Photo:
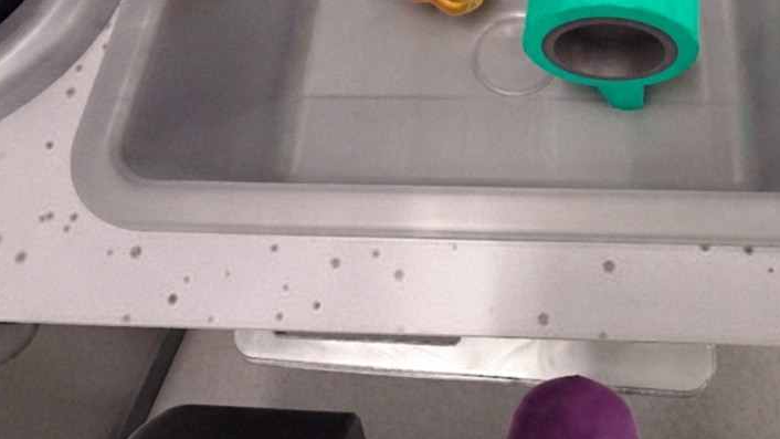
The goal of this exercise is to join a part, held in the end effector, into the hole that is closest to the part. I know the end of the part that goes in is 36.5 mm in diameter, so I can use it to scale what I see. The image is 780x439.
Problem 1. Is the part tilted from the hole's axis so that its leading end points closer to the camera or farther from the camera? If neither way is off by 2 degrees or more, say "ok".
ok
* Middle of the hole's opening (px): [608, 52]
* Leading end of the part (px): [578, 374]
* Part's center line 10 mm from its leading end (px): [575, 414]
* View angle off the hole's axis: 63 degrees
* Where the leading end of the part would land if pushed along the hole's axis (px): [602, 51]
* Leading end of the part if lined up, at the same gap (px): [585, 375]
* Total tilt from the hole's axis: 1 degree
